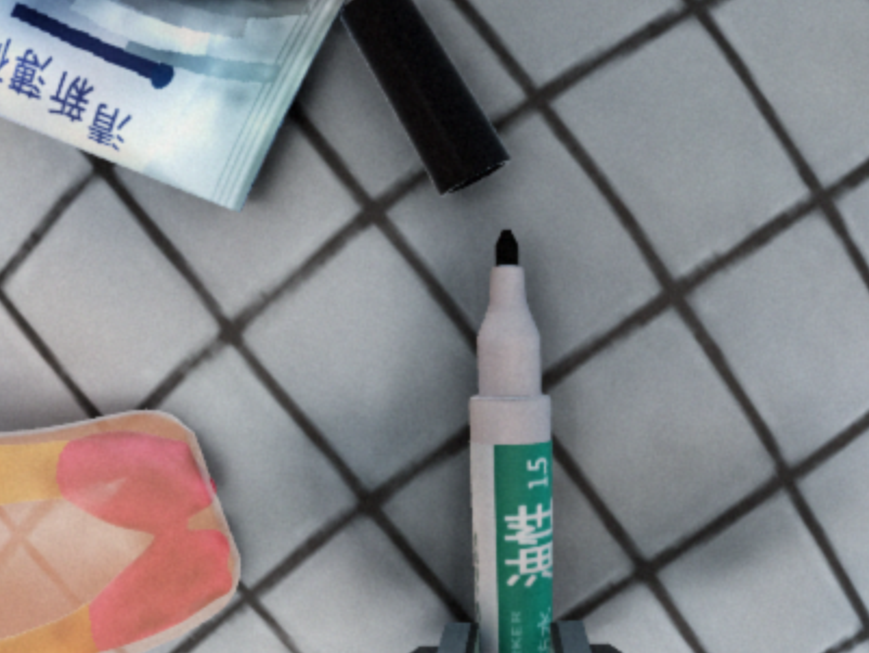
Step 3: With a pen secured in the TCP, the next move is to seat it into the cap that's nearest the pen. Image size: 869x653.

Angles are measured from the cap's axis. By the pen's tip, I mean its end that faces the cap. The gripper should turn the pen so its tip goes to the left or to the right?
So the tip goes to the left.

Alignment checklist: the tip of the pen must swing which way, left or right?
left

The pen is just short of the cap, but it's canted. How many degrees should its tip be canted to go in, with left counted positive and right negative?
+26.7°

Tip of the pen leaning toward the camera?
No

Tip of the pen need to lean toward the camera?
Yes

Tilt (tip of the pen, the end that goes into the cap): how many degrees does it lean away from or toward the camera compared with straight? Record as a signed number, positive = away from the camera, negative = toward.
8.6°
